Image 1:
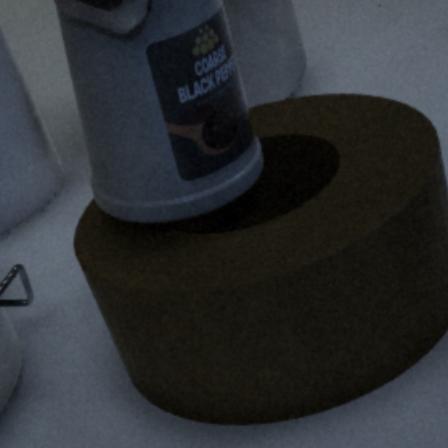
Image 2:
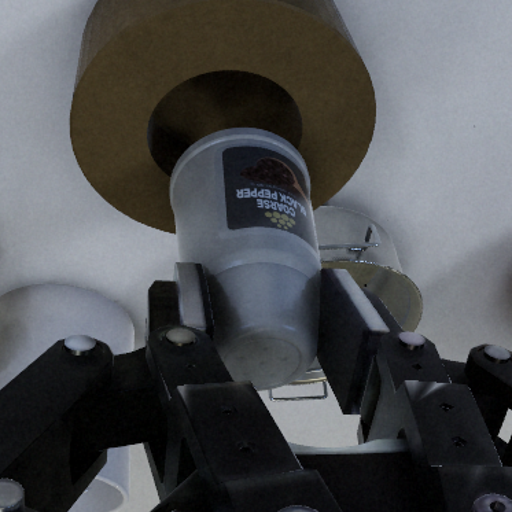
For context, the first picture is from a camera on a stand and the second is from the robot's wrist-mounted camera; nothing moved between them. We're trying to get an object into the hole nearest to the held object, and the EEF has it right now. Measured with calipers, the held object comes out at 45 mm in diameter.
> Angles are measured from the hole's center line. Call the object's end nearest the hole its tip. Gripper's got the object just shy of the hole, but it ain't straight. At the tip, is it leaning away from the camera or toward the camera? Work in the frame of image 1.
Away

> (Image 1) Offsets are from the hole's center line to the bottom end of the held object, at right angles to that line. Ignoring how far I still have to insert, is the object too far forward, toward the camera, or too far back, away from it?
It's too far back.

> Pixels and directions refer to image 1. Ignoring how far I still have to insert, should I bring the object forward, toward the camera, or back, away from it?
I should bring it forward.

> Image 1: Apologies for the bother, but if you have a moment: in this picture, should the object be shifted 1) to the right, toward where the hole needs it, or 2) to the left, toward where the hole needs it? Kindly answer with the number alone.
1

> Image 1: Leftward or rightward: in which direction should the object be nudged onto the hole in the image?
Rightward

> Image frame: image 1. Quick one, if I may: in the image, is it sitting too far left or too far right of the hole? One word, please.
left

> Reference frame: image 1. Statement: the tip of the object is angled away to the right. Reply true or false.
false
